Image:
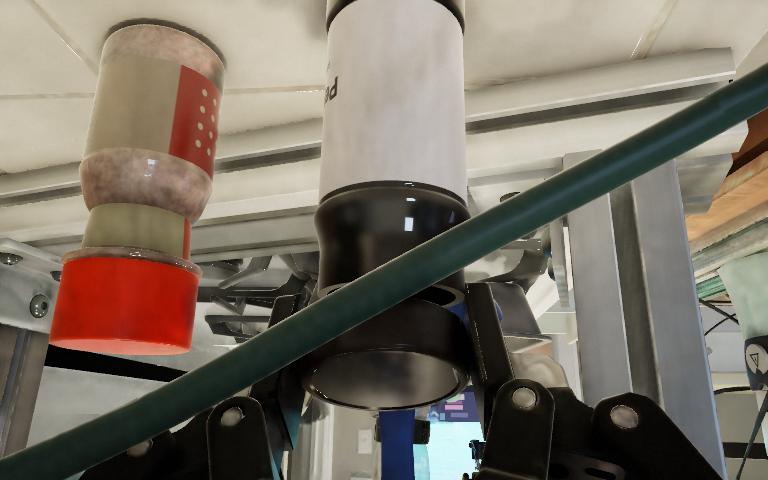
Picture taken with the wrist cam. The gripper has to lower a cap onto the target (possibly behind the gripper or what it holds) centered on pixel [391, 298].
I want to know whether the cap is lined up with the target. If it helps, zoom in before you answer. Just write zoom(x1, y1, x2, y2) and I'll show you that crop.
zoom(180, 160, 500, 480)
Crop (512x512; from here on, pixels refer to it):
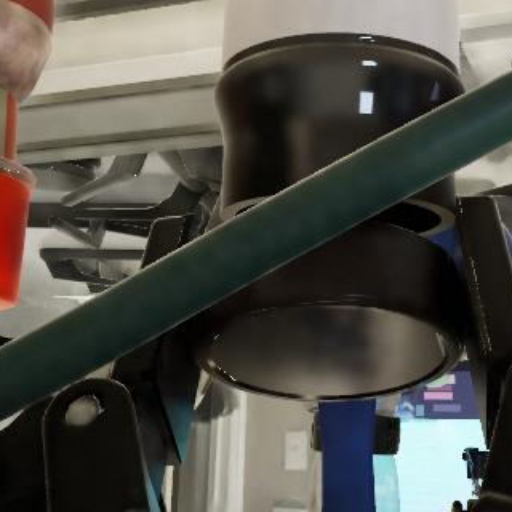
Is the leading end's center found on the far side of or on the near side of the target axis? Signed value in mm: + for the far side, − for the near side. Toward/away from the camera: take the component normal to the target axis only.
+6.0
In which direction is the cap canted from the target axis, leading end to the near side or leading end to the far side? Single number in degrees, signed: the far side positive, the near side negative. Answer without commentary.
+18
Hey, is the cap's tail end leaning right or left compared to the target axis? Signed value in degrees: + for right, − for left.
+1
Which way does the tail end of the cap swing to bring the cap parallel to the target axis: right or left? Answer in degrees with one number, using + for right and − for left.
-1
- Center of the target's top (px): (338, 221)
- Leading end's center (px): (327, 281)
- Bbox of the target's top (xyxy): [219, 193, 457, 243]
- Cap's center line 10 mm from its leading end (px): (327, 336)
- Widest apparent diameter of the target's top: 238 px
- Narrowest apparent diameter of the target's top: 50 px
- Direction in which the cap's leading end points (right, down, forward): [-0.01, -0.81, 0.59]
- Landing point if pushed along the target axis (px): (328, 228)
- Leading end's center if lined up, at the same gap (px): (337, 276)
